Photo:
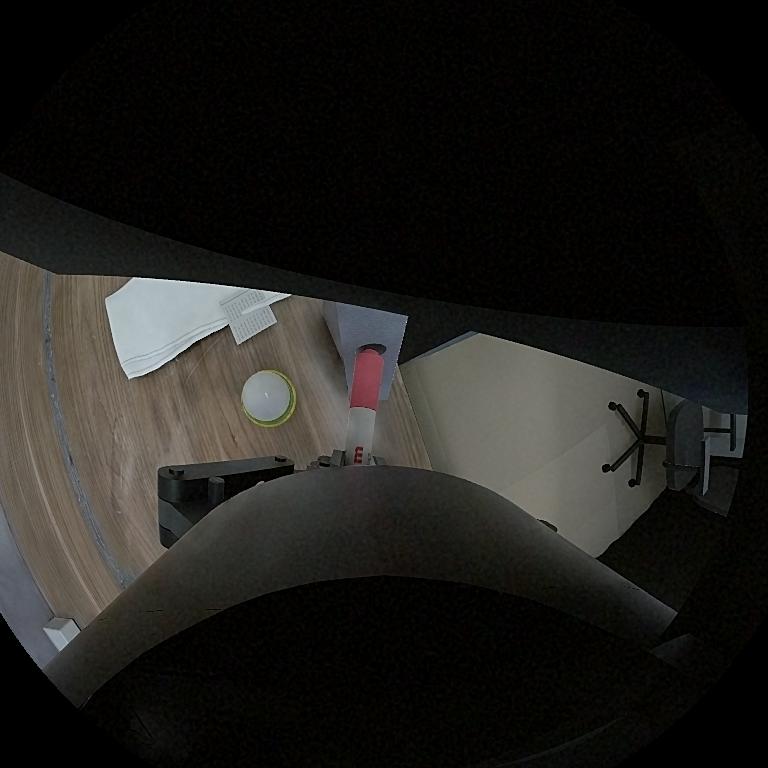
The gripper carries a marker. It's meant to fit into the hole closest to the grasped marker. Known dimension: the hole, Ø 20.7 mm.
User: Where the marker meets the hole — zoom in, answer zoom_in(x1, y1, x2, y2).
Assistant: zoom_in(280, 310, 450, 480)
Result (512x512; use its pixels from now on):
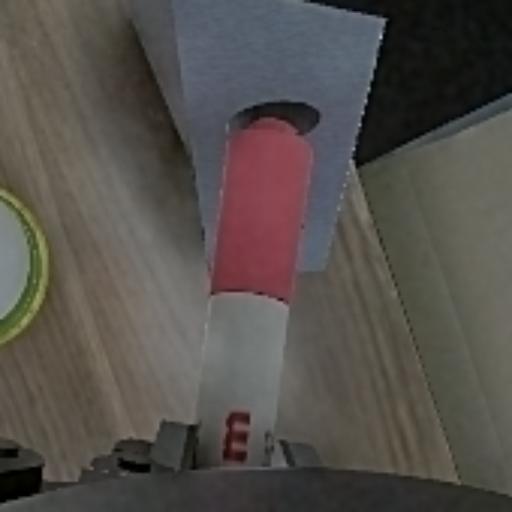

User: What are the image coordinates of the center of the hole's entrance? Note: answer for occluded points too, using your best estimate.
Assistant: [273, 123]

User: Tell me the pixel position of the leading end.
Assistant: [273, 127]

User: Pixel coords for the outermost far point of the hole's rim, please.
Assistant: [276, 142]

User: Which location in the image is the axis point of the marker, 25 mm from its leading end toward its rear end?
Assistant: [258, 238]

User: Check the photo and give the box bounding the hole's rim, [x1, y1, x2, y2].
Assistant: [226, 100, 320, 143]

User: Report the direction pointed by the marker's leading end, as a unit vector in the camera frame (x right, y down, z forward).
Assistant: [0.11, -0.93, 0.34]

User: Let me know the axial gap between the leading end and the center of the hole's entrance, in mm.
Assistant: 3 mm

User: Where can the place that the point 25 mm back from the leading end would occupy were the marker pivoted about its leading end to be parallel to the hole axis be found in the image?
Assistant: [288, 238]

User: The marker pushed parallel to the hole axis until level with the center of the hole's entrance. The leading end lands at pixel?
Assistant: [271, 114]

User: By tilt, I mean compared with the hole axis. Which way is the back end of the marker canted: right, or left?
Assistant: It's canted left.

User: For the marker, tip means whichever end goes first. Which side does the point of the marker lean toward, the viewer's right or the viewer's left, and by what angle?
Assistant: The viewer's right, 14°

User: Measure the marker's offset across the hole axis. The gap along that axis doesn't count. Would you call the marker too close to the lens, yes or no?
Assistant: Yes
